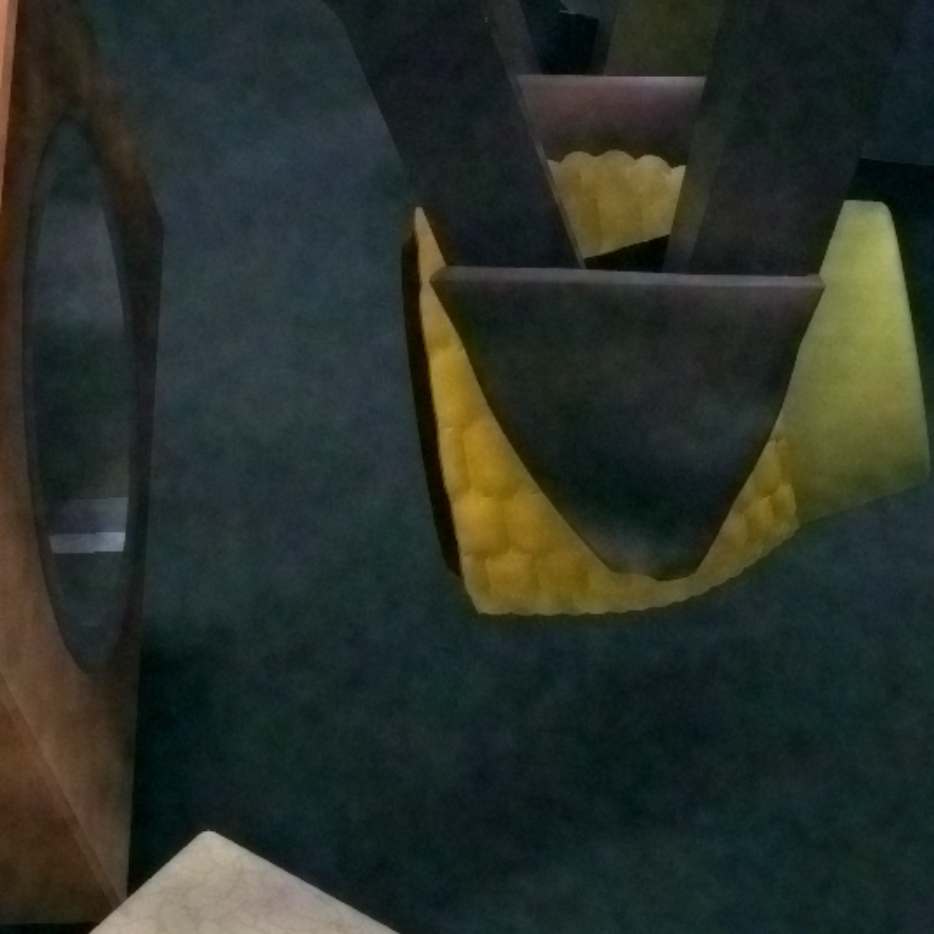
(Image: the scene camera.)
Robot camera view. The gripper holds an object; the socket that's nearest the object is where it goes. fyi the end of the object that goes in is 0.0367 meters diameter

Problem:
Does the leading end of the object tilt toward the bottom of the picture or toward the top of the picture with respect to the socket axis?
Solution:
down
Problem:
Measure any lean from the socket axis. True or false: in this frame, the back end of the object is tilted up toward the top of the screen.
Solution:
True
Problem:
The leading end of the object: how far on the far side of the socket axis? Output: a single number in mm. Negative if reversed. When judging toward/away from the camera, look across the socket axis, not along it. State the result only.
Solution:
6
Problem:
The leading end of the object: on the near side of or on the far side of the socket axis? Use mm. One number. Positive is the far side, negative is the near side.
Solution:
6
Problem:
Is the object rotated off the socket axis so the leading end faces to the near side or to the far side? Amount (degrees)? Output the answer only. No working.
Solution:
3 degrees to the near side
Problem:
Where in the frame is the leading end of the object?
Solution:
(427, 405)
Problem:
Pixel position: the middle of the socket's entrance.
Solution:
(83, 392)
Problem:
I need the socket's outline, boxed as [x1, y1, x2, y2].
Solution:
[32, 160, 129, 625]
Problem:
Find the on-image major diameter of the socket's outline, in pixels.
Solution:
466
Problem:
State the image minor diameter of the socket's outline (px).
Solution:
94
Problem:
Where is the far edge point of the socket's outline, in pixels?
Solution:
(129, 391)
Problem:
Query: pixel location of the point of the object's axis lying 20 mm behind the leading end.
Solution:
(673, 371)
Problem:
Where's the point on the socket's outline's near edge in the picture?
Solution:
(33, 394)
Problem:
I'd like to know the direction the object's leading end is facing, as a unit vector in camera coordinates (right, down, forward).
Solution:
[-0.98, 0.15, 0.11]
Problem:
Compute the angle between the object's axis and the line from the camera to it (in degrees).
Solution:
86
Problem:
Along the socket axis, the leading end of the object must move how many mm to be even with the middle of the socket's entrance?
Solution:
27 mm
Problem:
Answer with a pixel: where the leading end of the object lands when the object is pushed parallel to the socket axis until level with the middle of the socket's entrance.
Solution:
(99, 420)
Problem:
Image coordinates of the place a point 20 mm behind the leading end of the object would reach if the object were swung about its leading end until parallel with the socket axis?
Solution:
(675, 393)
